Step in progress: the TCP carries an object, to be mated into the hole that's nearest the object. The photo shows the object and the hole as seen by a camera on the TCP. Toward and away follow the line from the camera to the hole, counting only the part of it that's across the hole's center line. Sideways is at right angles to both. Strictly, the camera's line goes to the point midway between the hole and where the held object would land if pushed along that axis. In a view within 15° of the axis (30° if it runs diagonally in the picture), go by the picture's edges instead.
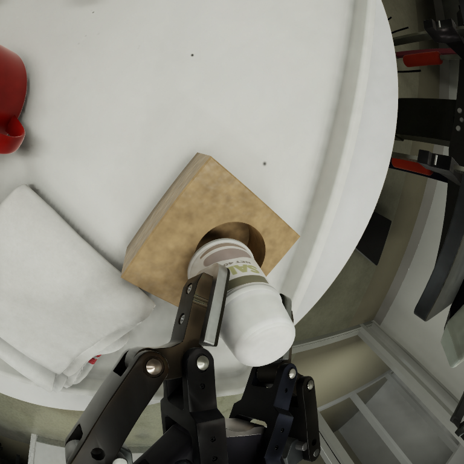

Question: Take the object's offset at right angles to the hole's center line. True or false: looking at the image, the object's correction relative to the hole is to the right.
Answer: True

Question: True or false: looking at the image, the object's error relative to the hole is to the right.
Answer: False

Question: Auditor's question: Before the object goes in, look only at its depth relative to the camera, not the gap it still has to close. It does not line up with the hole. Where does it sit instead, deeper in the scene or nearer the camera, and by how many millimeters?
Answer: Deeper in the scene, 4 mm

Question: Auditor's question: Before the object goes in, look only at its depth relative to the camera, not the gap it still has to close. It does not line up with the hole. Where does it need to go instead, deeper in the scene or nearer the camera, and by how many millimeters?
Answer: Nearer the camera, 4 mm
